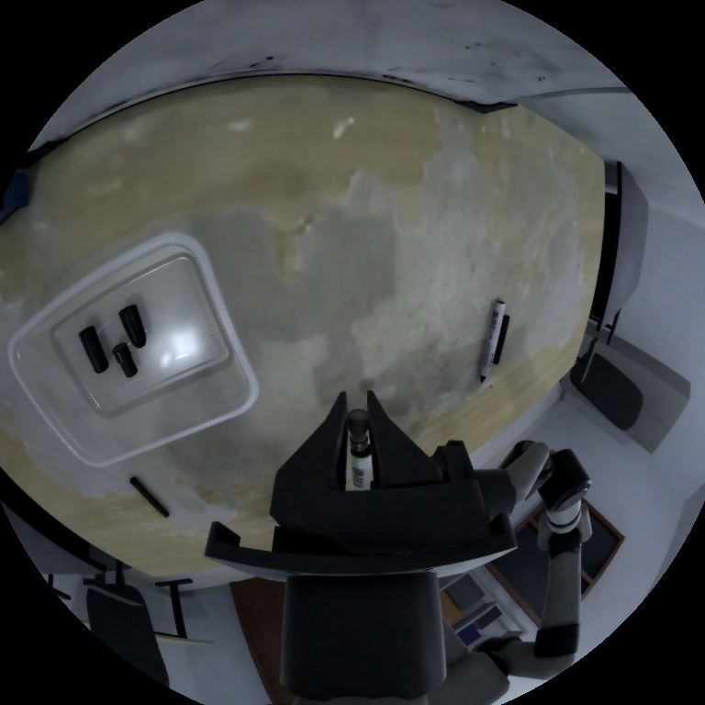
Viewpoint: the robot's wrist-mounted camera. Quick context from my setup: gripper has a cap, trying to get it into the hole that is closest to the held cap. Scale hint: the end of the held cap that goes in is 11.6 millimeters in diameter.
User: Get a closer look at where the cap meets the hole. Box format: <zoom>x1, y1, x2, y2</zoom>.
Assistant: <zoom>300, 400, 400, 500</zoom>
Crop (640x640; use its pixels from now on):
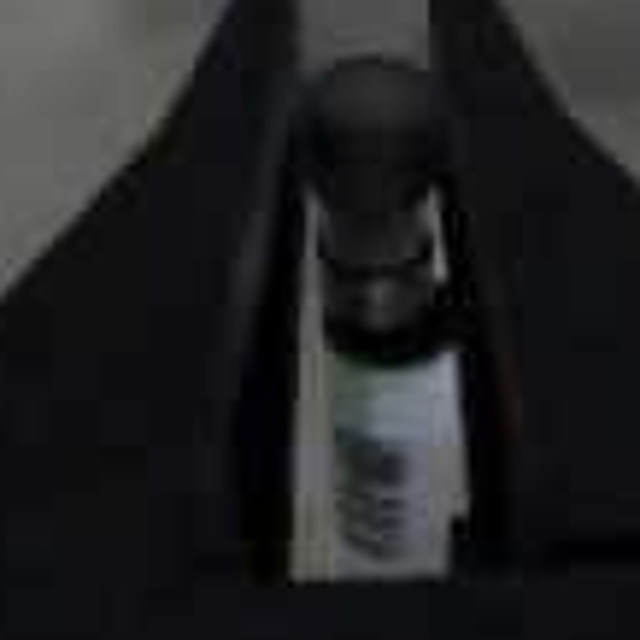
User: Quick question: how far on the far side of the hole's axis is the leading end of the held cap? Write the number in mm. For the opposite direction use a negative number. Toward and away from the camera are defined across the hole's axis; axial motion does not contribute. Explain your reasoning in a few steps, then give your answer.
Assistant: Leading end at (375, 289), hole at (391, 315)
Gap along the axis ≈ 4.7 mm
Pushed straight in, it lands at (375, 318)
Its miss has a component of 3.1 px to the near side
Scale that way ≈ 7.49 px/mm
Offset = 3.1 / 7.49 = 0.4 mm
Final answer: -0.4
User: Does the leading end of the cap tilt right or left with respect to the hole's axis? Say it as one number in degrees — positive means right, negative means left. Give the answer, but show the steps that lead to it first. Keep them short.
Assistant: Leading end at (375, 289)
20 mm back along its center line: (371, 129)
If it were straight, that would be at (374, 150)
The difference has a component of 3.9 px left
At about 10.83 px/mm, that's 3.9 / 10.83 = 0.4 mm
Its rear end leans asin(0.4 / 20) = 1° that way, so its leading end points right
Final answer: 1
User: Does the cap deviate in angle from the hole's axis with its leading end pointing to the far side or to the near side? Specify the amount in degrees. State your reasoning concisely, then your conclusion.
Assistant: If it were straight, the cap would be seen about 40° from end-on
It's seen about 49° from end-on
Its rear end leans 49 - 40 = 9° to the far side, so its leading end points to the near side
Final answer: near side, 9°
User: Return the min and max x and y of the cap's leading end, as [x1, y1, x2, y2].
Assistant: [317, 252, 434, 327]
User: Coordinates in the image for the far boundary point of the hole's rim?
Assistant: (390, 270)
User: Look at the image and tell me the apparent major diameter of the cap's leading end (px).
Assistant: 116 px
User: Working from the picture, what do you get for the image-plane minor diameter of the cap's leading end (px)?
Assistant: 75 px
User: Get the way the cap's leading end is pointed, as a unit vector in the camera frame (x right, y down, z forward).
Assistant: [0.03, 0.93, 0.36]
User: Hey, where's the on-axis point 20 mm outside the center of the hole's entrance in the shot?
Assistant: (391, 182)
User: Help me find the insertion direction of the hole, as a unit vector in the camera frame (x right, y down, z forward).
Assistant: [0.02, 0.87, 0.50]
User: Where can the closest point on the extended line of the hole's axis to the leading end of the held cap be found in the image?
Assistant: (391, 286)
